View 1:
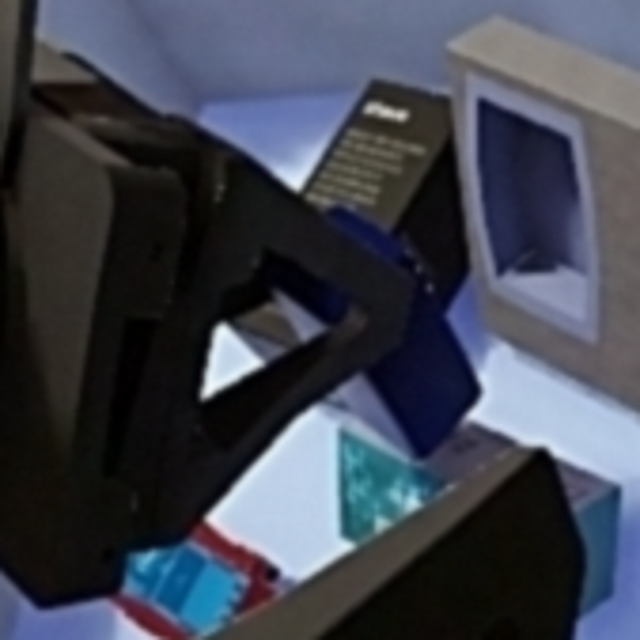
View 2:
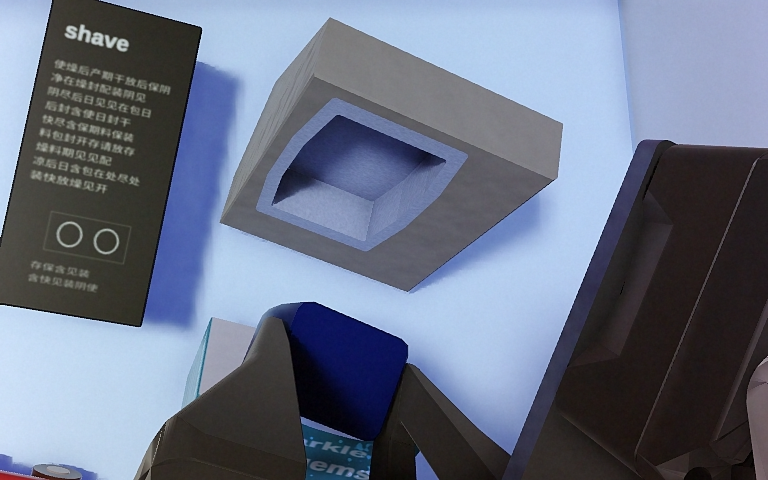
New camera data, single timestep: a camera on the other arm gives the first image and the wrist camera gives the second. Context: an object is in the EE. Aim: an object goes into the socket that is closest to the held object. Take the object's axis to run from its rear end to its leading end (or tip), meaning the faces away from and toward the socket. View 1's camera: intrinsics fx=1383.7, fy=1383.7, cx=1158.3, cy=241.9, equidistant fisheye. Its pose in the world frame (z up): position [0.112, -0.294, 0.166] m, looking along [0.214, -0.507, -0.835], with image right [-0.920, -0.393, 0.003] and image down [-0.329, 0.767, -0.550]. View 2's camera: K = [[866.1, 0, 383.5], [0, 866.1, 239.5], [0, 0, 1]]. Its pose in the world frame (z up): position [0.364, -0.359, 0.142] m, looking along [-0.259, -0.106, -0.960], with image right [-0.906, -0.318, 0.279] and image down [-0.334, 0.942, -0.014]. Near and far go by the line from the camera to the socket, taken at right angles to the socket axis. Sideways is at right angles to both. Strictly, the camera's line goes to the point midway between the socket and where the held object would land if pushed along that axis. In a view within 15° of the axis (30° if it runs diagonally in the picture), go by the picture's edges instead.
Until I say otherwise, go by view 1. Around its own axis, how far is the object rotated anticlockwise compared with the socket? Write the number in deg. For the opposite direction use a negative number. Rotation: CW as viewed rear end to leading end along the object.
2

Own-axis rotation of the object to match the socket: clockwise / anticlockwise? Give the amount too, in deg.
Clockwise, 2 deg
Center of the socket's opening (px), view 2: (352, 185)

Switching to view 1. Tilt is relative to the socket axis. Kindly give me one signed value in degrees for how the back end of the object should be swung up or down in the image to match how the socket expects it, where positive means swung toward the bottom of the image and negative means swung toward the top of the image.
-8°

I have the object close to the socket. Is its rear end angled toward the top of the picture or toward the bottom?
Bottom
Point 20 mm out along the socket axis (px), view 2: (336, 249)
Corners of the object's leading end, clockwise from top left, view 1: (332, 196), (415, 249), (493, 394), (412, 340)
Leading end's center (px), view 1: (413, 299)
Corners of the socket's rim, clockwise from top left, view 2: (328, 110), (455, 164), (371, 244), (263, 203)
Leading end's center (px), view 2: (331, 325)

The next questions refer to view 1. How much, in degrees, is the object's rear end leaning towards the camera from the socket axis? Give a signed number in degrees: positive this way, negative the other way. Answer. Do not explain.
-14

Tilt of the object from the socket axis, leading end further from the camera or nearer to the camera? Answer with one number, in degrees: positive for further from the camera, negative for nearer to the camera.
-14
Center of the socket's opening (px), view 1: (530, 212)

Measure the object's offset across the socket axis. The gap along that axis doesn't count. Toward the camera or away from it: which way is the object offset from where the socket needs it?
Toward
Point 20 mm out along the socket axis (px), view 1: (473, 254)
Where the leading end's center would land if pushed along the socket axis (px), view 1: (537, 207)
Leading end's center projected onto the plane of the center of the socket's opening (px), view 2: (363, 184)
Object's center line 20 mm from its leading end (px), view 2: (301, 403)
